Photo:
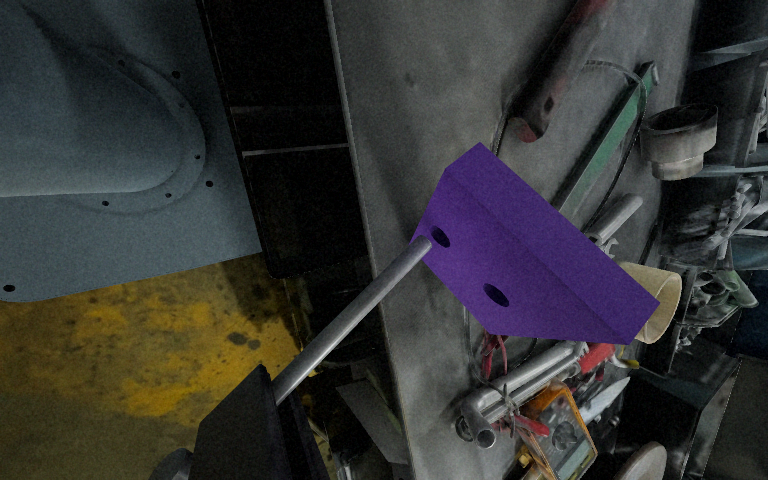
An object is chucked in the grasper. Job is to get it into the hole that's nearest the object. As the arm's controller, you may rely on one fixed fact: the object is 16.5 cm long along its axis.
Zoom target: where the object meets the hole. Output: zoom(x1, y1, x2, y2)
zoom(360, 170, 470, 280)
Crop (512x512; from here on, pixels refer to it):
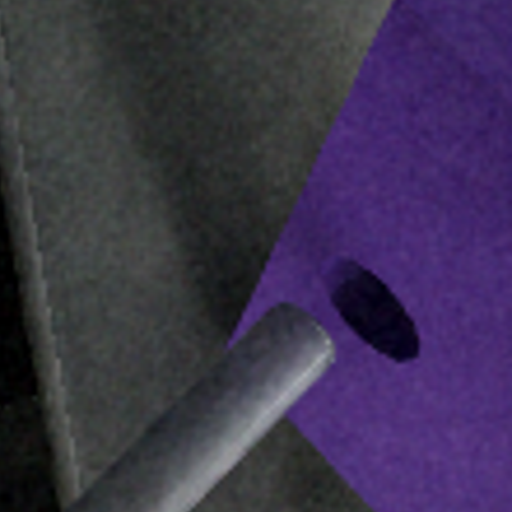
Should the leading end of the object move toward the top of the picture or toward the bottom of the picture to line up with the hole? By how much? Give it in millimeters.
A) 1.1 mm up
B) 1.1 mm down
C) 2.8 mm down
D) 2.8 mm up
C
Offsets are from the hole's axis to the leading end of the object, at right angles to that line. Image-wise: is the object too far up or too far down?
Too far up
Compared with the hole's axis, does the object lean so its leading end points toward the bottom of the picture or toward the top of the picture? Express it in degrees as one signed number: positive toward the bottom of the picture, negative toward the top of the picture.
-5
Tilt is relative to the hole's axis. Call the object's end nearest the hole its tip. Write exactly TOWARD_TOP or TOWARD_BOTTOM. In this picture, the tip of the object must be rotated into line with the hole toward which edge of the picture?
TOWARD_BOTTOM
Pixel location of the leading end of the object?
[309, 327]
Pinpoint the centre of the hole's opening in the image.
[369, 309]
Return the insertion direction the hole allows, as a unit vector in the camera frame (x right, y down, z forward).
[0.76, -0.61, 0.24]
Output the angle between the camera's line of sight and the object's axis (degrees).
68°
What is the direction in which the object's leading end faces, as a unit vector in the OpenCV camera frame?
[0.70, -0.66, 0.26]
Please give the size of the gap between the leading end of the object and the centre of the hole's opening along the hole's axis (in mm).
6.0 mm
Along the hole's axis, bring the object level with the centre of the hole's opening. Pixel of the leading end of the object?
[347, 294]
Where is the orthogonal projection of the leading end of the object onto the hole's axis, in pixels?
[330, 342]
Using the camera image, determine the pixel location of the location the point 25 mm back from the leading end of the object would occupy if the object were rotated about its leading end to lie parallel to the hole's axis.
[140, 470]
